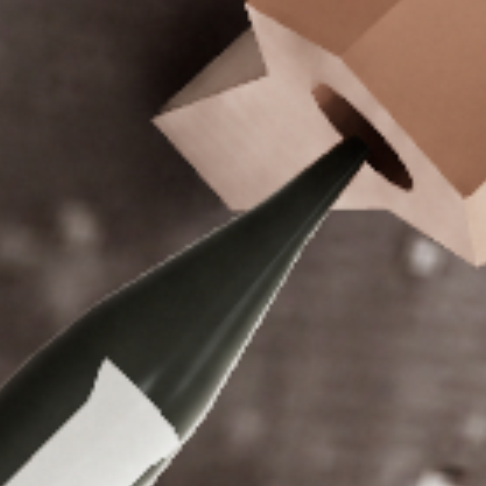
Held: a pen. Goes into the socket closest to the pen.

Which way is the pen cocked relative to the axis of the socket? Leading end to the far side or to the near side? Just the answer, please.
Far side
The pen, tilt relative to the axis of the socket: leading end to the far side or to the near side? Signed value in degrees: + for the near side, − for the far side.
-5
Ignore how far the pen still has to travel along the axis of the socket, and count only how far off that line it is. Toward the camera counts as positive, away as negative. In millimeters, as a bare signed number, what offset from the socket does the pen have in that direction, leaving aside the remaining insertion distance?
2
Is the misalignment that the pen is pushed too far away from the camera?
No
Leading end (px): [360, 144]
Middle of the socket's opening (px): [361, 136]
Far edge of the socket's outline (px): [350, 146]
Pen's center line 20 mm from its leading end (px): [91, 418]
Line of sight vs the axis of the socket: 78°
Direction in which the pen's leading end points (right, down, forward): [0.67, -0.64, 0.37]
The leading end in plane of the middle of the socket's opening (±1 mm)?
Yes
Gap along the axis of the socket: 1 mm
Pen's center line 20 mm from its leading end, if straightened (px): [79, 409]
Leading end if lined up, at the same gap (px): [351, 145]
